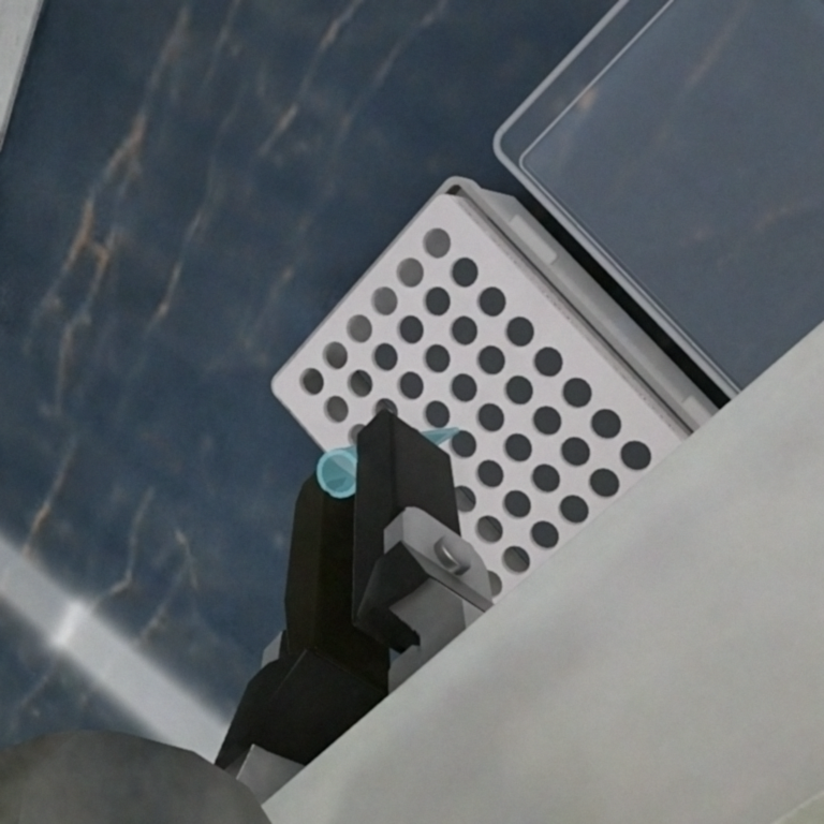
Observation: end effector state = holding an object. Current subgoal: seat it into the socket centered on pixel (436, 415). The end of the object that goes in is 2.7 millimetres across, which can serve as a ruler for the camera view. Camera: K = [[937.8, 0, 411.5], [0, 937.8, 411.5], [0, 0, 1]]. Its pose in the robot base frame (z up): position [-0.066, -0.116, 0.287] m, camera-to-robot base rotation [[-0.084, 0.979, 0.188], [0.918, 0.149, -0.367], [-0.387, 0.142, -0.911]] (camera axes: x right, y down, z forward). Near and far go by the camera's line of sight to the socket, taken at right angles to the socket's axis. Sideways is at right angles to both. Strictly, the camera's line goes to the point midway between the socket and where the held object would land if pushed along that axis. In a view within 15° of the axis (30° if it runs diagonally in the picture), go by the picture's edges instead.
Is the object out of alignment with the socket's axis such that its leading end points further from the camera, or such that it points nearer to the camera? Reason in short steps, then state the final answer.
If it were straight, the object would be seen about 22° from end-on
It's seen about 20° from end-on
Its tail end leans 22 - 20 = 2° nearer to the camera, so its leading end points further from the camera
Final answer: further
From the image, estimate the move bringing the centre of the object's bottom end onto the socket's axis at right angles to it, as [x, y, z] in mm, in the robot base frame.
[-2.6, -7.0, 0.0]
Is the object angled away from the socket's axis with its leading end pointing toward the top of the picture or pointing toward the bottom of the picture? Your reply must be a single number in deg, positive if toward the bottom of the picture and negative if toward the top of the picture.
2
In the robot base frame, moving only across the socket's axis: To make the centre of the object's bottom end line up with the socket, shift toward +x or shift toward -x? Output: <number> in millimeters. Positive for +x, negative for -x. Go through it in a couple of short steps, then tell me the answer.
Move toward the bottom of the picture ≈ -5.8 mm, along [0.86, 0.51, 0.00]
Move further from the camera ≈ 4.7 mm, along [0.51, -0.86, 0.00]
x: -5.8 × 0.86 + 4.7 × 0.51 = -2.6 mm
Final answer: -2.6
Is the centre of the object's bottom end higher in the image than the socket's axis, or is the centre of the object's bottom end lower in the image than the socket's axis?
lower
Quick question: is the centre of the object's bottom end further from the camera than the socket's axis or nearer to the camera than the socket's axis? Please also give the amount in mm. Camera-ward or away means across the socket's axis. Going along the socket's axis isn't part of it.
4.7 mm nearer
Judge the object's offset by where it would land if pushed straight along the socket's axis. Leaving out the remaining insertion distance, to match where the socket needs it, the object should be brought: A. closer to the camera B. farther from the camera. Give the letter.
B
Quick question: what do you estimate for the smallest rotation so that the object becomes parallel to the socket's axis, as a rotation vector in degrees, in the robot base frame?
[1, 3, 0]
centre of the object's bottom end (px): (456, 430)
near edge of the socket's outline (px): (448, 409)
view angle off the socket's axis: 23°
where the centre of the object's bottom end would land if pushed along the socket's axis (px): (460, 428)
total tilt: 3°
